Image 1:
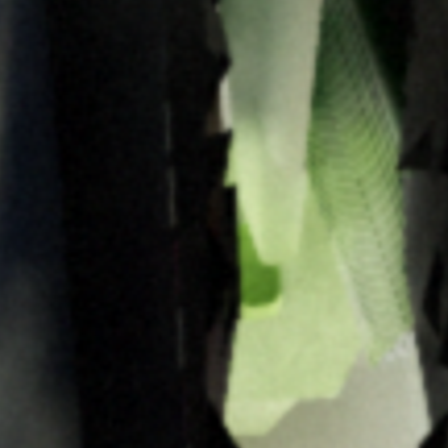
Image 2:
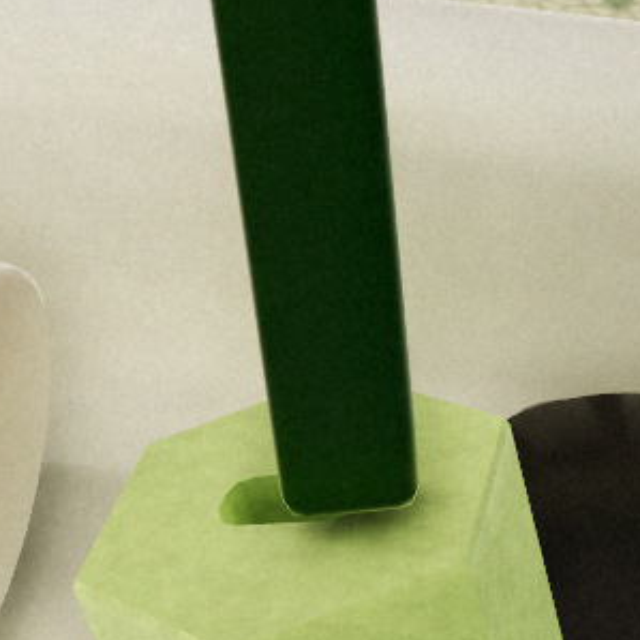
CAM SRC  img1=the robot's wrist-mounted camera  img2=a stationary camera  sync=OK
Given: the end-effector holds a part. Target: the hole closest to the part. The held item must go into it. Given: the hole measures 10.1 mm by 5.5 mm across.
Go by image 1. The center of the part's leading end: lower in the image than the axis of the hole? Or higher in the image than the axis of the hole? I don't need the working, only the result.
Higher
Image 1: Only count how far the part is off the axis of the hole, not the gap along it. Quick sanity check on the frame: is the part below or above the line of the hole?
Above
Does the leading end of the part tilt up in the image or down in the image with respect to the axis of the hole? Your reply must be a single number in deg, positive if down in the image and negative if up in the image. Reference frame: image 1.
9
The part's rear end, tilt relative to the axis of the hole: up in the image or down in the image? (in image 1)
Up
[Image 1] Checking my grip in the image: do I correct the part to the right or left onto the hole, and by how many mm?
Left, 1.7 mm
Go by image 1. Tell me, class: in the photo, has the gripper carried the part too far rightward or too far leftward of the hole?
It has carried it too far rightward.
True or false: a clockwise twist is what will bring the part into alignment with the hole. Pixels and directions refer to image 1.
True
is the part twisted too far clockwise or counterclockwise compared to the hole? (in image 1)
counterclockwise
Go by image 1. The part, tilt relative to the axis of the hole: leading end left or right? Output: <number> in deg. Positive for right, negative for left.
0
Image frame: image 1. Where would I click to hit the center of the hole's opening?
(253, 271)
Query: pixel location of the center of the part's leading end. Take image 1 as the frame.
(269, 223)
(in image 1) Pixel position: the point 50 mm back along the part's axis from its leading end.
(269, 166)
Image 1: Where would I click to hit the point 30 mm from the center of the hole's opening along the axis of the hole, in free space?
(248, 298)
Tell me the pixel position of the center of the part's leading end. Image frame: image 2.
(351, 500)
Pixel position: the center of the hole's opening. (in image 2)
(291, 497)
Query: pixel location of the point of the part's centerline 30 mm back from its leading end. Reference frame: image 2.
(303, 80)
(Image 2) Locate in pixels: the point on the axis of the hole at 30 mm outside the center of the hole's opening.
(160, 92)
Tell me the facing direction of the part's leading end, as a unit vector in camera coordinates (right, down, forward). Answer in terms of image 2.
[0.11, 0.83, 0.55]
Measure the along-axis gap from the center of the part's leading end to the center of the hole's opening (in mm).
0.9 mm
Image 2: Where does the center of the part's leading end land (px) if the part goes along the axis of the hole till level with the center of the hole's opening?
(355, 511)
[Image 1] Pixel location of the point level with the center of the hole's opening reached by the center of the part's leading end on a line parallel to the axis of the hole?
(269, 222)
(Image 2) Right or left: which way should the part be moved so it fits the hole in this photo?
left
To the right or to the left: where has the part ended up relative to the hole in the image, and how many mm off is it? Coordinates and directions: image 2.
To the right, 3.7 mm
